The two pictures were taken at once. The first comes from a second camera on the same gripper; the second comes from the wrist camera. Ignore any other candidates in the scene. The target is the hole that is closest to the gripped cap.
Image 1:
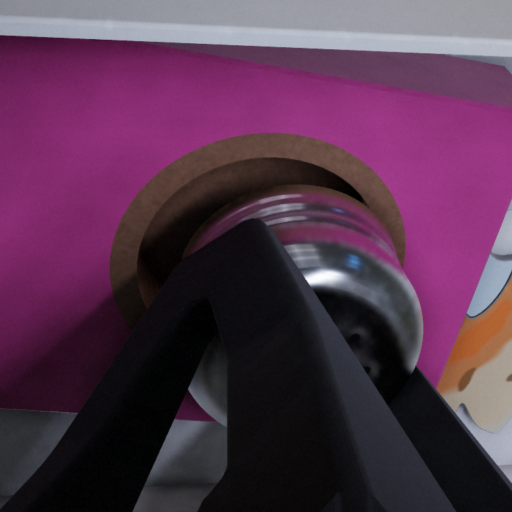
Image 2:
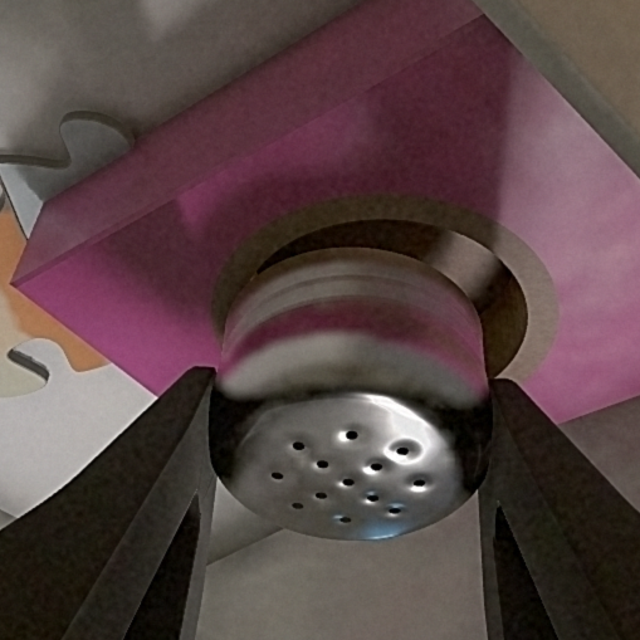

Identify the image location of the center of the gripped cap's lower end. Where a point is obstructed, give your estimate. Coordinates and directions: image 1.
x=288, y=278

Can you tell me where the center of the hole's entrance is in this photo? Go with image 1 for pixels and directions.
x=261, y=265

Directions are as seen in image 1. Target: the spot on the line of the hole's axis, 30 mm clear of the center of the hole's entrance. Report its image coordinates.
x=293, y=397

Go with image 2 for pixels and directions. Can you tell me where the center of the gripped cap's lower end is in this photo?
x=353, y=342

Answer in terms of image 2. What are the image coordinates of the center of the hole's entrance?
x=383, y=325

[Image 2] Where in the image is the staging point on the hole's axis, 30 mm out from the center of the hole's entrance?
x=382, y=539

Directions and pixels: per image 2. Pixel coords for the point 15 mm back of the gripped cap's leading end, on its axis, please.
x=350, y=437

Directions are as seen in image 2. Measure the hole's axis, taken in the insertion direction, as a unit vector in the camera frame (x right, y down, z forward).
[0.04, -0.65, 0.76]

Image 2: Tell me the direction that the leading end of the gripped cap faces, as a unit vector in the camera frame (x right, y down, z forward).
[0.03, -0.62, 0.78]

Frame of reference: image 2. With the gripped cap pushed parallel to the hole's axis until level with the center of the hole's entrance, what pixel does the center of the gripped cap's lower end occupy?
x=353, y=333

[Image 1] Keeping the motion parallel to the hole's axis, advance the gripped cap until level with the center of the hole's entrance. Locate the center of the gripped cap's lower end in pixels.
x=287, y=272

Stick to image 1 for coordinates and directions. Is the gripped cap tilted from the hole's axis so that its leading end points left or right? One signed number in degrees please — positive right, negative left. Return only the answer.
2

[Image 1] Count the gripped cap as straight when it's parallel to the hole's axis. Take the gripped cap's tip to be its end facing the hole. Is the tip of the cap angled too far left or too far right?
Too far right

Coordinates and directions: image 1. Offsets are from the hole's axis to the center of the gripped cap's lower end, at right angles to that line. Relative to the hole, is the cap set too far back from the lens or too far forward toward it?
Too far back from the lens, 2.5 mm.

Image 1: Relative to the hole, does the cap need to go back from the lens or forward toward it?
Forward toward the lens, 2.5 mm.

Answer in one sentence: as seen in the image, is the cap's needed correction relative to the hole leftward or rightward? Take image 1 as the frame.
Its needed correction is leftward.
